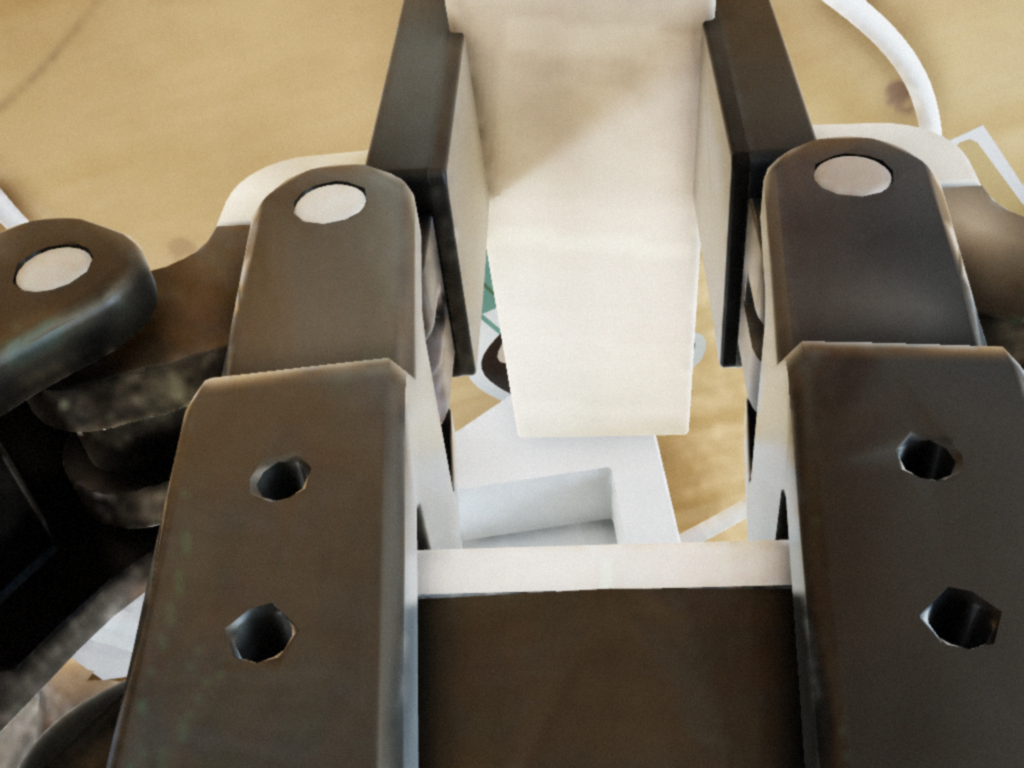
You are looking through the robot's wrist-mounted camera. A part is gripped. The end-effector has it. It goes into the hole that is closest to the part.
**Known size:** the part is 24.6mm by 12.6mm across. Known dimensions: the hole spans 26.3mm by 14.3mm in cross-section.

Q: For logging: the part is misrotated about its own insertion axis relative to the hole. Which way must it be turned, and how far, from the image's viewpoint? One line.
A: counterclockwise 9.3 degrees
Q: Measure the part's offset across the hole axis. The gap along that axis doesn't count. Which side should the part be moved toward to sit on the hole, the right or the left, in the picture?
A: left
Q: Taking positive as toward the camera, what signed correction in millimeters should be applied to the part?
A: +10.3 mm
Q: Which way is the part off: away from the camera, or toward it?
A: away
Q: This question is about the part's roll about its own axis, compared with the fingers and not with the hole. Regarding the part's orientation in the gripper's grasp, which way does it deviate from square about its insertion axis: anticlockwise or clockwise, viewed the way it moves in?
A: Clockwise
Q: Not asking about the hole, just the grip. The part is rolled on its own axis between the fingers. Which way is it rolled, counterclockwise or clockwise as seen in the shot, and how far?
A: Clockwise, 1.7°
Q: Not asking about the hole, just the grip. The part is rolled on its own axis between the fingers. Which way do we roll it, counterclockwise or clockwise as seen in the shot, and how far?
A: Counterclockwise, 1.7°
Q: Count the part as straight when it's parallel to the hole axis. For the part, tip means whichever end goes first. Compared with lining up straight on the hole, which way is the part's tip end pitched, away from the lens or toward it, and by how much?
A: Toward the lens, 1.5°
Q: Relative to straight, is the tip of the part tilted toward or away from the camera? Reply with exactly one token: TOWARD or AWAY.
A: TOWARD
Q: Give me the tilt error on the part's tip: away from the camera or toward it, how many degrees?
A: Toward the camera, 1.5°
